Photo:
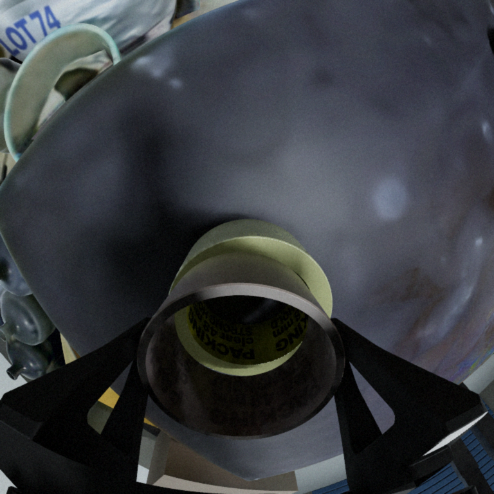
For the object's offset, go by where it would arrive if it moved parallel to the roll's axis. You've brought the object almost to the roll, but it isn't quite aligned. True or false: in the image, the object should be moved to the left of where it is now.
False
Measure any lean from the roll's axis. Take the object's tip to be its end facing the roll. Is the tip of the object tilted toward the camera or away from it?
away
